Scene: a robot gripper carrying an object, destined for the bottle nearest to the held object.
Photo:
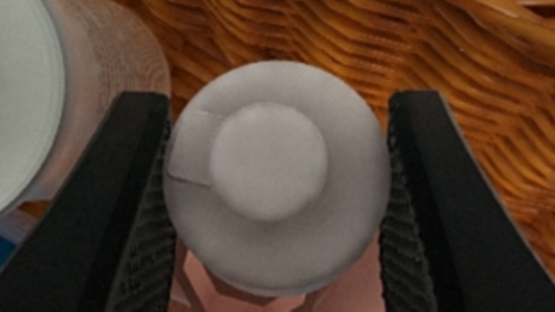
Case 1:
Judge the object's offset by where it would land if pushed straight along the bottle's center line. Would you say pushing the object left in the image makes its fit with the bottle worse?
No
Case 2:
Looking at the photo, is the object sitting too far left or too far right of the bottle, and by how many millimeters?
Too far right, 3.9 mm
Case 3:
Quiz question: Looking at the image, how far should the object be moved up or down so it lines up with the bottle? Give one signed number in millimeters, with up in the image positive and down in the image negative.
-9.5 mm
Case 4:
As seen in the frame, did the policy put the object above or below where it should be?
Above
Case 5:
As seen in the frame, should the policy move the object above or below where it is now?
Below
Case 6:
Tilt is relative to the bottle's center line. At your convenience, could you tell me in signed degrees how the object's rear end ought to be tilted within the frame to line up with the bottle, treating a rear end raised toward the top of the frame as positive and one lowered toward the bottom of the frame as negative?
-15°
